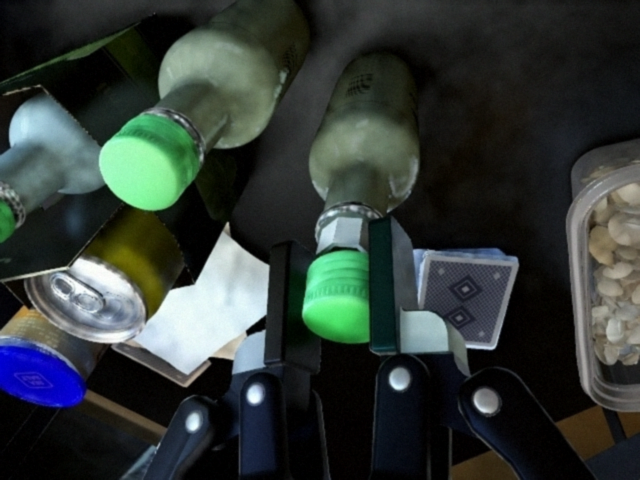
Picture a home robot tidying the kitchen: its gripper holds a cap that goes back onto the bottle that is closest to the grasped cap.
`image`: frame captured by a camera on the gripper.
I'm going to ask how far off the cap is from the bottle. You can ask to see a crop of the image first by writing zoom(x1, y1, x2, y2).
zoom(260, 190, 430, 360)
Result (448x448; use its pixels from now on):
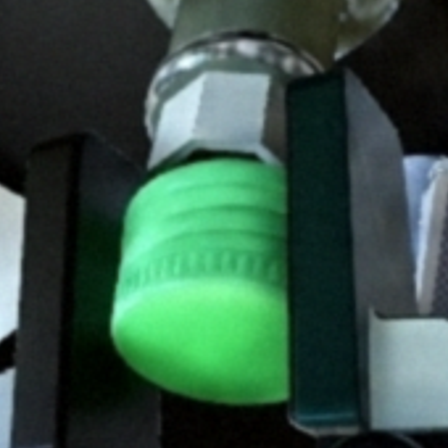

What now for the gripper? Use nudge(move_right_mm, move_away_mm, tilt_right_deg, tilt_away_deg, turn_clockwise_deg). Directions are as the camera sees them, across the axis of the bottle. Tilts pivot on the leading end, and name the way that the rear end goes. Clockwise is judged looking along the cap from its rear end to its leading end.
nudge(-2.0, 3.9, -3, -12, 0)

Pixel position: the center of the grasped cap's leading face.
(239, 221)

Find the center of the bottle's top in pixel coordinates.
(224, 203)

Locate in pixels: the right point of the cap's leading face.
(350, 236)

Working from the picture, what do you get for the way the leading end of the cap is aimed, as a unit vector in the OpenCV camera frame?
[0.12, -0.76, 0.64]

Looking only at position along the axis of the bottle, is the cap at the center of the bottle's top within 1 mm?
no

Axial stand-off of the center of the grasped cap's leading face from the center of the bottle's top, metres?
0.0071 m

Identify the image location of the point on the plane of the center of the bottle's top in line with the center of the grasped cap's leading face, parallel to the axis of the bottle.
(245, 182)

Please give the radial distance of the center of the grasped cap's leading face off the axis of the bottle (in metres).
0.0044 m

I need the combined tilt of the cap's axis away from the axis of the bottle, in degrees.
12.3°
